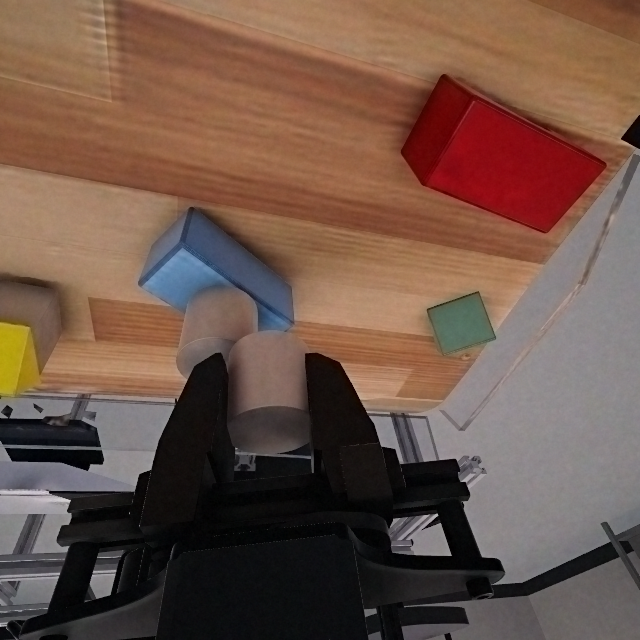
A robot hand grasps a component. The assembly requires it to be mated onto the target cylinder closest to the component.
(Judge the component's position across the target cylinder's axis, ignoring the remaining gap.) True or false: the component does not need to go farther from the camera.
False

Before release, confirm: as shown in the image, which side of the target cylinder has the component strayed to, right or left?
Right

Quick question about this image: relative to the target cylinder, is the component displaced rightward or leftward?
It's displaced rightward.

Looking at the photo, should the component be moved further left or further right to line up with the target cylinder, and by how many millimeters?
Further left, 18 mm
